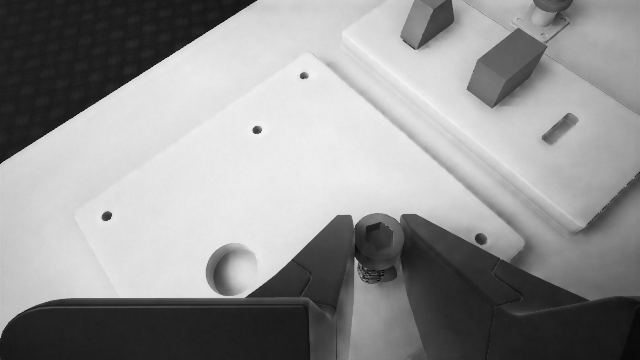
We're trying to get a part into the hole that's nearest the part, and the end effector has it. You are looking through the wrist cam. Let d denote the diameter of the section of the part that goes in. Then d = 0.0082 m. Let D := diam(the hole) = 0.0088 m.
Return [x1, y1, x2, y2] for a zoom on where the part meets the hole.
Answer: [310, 230, 410, 330]
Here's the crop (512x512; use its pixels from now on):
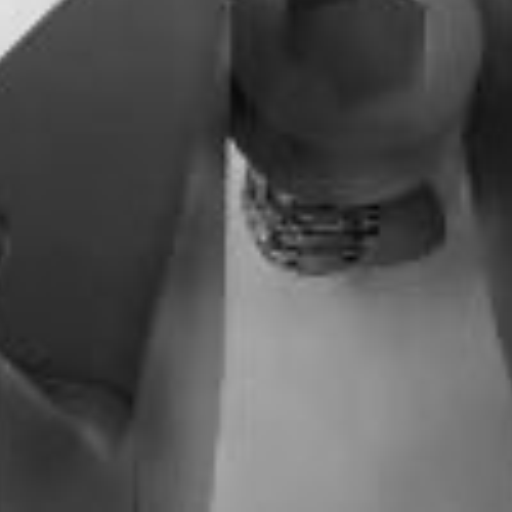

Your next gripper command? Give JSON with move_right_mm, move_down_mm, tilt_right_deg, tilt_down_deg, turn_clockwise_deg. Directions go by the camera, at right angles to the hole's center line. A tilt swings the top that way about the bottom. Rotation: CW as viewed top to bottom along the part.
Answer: {"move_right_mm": 4.7, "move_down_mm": -1.4, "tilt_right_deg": -3, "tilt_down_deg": 5, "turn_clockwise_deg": 0}
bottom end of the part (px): [310, 208]
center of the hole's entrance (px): [385, 190]
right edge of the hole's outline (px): [459, 189]
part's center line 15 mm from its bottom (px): [331, 121]
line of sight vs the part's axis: 18.5°
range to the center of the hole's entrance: 13.1 cm
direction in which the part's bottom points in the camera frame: [0.03, 0.51, 0.86]

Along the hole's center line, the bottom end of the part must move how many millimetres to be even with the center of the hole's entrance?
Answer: Can't tell exactly from nearly end-on: roughly 0 to 9 mm. A side view would settle it.
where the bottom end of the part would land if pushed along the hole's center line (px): [310, 215]
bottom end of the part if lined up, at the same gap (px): [387, 183]
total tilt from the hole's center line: 5.8°
